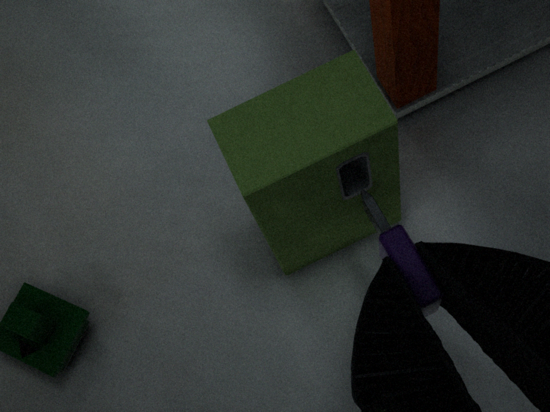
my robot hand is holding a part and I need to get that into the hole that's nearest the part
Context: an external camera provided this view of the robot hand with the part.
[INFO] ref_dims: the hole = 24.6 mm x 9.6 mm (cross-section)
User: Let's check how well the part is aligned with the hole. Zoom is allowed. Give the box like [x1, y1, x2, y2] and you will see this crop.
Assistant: [260, 130, 500, 370]
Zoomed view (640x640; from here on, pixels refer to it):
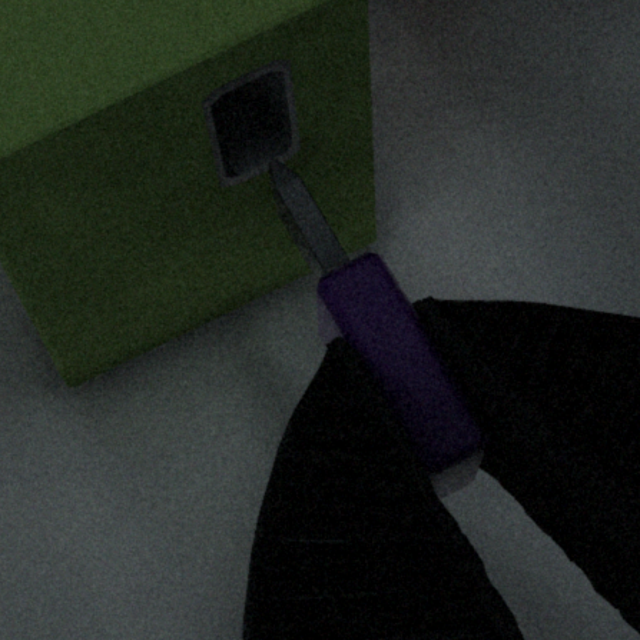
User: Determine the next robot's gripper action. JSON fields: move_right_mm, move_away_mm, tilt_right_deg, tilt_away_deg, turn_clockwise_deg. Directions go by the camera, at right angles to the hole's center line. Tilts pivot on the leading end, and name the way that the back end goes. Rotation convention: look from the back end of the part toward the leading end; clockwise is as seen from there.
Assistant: {"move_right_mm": 0.5, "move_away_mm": -9.6, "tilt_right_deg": -2, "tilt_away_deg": -5, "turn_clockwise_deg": 1}
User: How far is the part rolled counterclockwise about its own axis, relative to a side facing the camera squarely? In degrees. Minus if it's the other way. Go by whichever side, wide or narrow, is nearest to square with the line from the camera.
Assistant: -8
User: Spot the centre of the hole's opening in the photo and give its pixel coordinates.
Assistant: [253, 126]
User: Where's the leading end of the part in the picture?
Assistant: [273, 169]
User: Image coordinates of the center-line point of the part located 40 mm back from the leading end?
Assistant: [435, 442]
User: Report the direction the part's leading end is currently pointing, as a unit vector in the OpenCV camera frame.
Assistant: [-0.45, -0.83, 0.34]
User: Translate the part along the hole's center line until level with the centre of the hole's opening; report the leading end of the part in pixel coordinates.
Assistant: [264, 154]
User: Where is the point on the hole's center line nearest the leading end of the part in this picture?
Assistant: [262, 141]
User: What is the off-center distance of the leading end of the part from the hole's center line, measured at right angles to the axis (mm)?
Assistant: 9.6 mm
